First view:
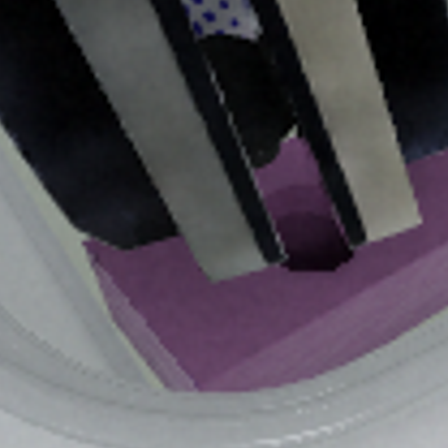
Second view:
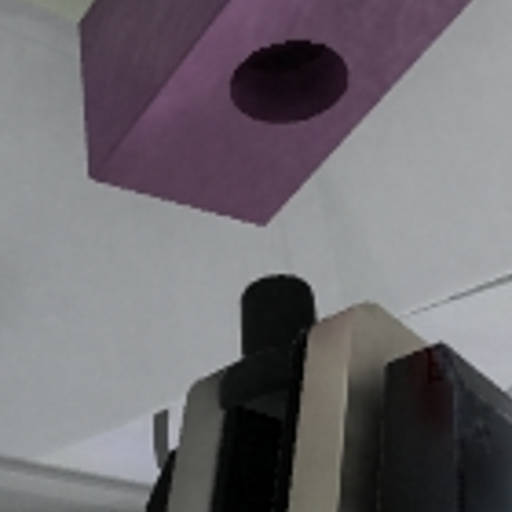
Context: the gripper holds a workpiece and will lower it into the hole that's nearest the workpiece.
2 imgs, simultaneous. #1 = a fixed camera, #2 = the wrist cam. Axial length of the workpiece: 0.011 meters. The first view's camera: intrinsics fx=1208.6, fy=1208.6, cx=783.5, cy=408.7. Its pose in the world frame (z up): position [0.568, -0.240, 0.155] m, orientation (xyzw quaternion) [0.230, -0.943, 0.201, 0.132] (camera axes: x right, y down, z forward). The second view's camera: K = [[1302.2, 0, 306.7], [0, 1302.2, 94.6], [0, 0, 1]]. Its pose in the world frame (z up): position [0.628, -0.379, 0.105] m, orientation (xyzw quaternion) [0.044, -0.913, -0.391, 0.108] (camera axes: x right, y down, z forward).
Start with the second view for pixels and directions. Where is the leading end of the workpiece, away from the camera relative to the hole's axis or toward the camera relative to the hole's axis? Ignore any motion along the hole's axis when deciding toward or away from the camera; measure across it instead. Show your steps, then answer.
The second view: leading end at (275, 289), hole at (289, 84)
The first view: leading end at (248, 145), hole at (307, 228)
Let g be the gap along the axis, d the offset away from the second view's camera, and s the offset to the right in the second view
s ≈ -4.6 mm
In the second view it looks 16.4 mm out along the axis: 0.73 g + 0.68 d + 0.02 s = 16.4
In the first view it looks 7.6 mm out along the axis: 0.45 g - 0.86 d - 0.25 s = 7.6
Solving: g = 19.9 mm, d = 2.9 mm
Answer: Away
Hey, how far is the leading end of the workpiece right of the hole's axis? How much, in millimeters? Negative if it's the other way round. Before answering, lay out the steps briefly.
Leading end at (275, 289), hole at (289, 84)
Gap along the axis ≈ 19.9 mm
Pushed straight in, it lands at (244, 113)
Its miss has a component of 49.3 px left
Scale that way ≈ 10.83 px/mm
Offset = 49.3 / 10.83 = 4.6 mm
Answer: -4.6
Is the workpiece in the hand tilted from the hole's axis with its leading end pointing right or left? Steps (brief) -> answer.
Leading end at (275, 289)
10 mm back along its center line: (286, 400)
If it were straight, that would be at (294, 394)
The difference has a component of 9.0 px left
At about 12.85 px/mm, that's 9.0 / 12.85 = 0.7 mm
Its back end leans asin(0.7 / 10) = 4° that way, so its leading end points right
Answer: Right
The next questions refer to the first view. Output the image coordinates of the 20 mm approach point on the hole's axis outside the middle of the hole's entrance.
(305, 135)
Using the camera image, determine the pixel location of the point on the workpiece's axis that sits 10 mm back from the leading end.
(231, 91)
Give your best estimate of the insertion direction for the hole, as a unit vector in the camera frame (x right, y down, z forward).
[-0.34, 0.32, 0.88]
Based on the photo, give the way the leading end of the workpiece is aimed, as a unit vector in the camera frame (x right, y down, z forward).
[-0.26, 0.27, 0.93]
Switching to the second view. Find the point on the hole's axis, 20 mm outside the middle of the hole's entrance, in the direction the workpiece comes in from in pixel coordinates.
(326, 260)
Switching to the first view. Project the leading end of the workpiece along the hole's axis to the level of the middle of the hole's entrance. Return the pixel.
(257, 238)
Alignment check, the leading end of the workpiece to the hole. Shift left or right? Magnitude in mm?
5.2 mm right
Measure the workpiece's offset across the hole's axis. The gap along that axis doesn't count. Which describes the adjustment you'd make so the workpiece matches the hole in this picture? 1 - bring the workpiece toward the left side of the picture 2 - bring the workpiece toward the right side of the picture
2
